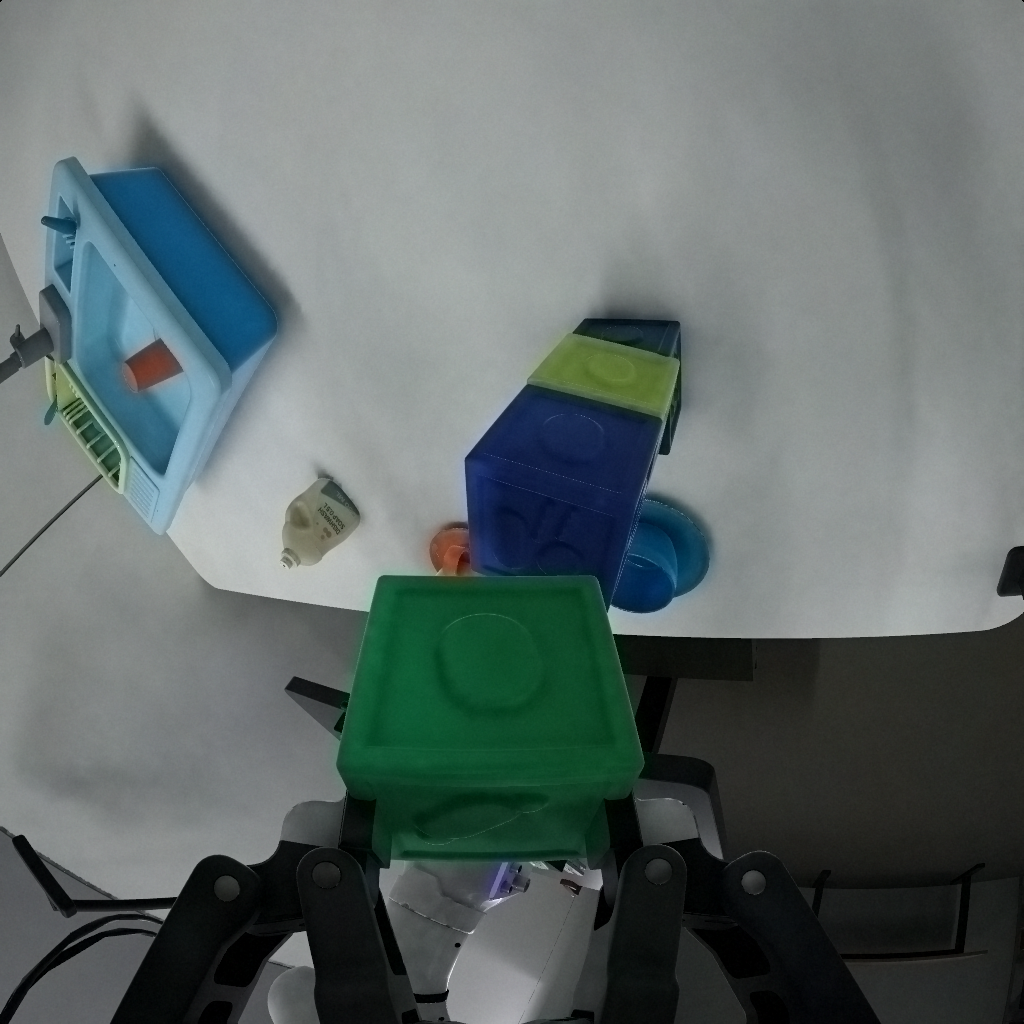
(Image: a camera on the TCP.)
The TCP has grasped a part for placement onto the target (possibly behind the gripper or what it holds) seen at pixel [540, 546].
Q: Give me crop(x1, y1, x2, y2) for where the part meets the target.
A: crop(200, 340, 790, 930)
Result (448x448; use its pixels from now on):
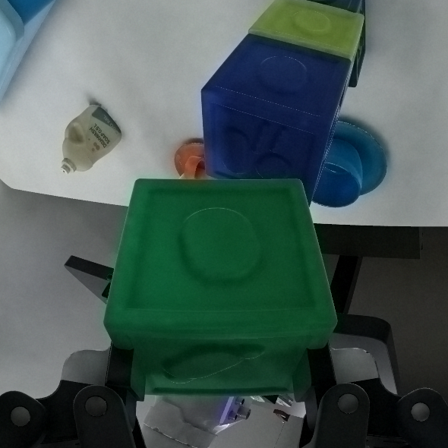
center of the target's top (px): [258, 157]
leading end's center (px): [218, 232]
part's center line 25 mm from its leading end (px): [218, 290]
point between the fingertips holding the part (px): [219, 279]
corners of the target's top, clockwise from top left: [199, 91], [331, 129], [308, 211], [204, 176]
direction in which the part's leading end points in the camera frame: [-0.04, -0.54, 0.84]
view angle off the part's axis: 48 degrees
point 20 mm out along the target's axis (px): [240, 191]
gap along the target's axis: 41 mm
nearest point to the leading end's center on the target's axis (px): [218, 232]
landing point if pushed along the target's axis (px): [258, 157]
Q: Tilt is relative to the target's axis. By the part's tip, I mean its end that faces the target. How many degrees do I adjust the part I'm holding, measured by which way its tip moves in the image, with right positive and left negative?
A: 21°
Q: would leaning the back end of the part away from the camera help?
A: yes
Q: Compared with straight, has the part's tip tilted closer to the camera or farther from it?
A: Farther from the camera.
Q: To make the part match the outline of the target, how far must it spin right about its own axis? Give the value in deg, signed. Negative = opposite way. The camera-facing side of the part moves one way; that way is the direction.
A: 1
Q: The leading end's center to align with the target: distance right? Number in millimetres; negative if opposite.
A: 0
